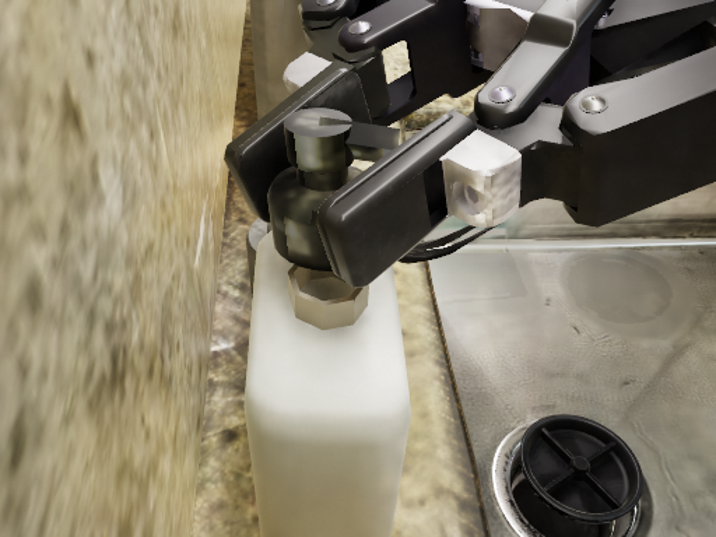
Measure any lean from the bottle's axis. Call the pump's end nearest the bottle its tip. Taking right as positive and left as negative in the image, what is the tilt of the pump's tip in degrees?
4°
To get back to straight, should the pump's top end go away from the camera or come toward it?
Toward
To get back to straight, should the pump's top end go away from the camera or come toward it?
Toward
